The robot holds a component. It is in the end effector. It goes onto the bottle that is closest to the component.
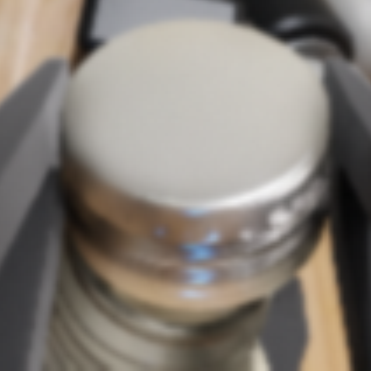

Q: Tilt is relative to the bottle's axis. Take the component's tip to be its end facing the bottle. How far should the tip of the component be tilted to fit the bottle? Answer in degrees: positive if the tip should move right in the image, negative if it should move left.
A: -14°
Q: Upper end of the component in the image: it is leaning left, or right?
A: left
